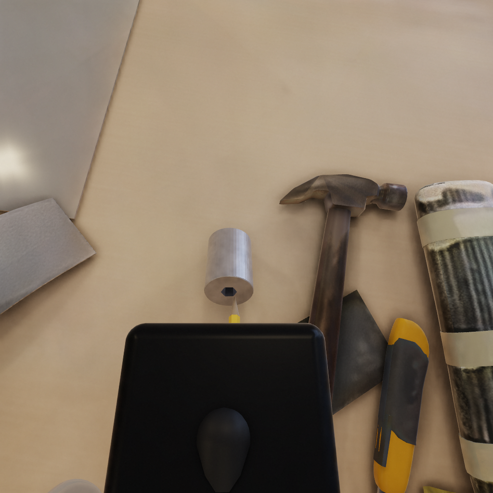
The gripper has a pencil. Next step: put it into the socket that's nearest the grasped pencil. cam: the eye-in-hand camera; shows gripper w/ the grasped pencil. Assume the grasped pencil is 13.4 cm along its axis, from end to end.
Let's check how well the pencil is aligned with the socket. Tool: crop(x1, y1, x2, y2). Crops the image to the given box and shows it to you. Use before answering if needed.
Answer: crop(170, 250, 270, 350)
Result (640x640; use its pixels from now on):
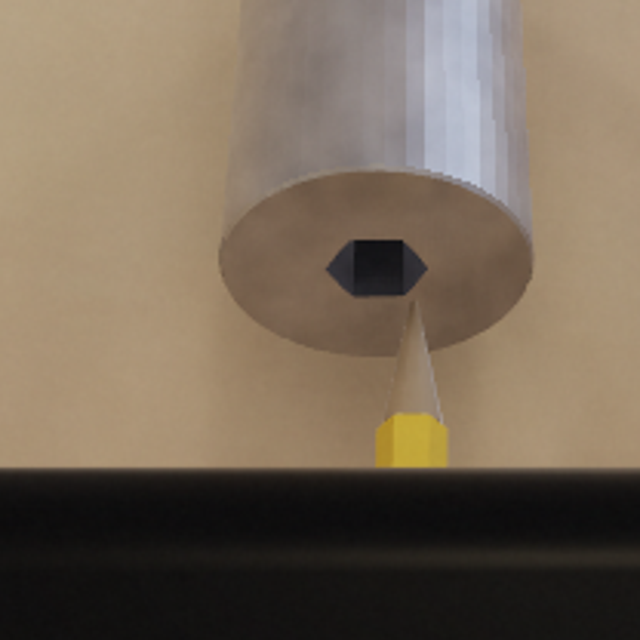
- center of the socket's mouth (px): (377, 268)
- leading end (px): (413, 301)
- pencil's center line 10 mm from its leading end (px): (412, 379)
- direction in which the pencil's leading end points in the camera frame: [-0.01, -0.77, 0.64]
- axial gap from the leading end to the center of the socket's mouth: 7.6 mm
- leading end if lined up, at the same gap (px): (376, 321)
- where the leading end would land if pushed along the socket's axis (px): (414, 248)
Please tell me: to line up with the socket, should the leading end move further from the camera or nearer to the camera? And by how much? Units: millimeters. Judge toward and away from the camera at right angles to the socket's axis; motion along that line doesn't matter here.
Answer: 4.0 mm further
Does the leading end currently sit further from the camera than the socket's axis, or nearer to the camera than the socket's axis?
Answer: nearer
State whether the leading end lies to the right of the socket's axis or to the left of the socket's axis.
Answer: right
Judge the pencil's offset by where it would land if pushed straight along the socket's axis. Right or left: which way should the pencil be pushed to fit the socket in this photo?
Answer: It should be pushed to the left.
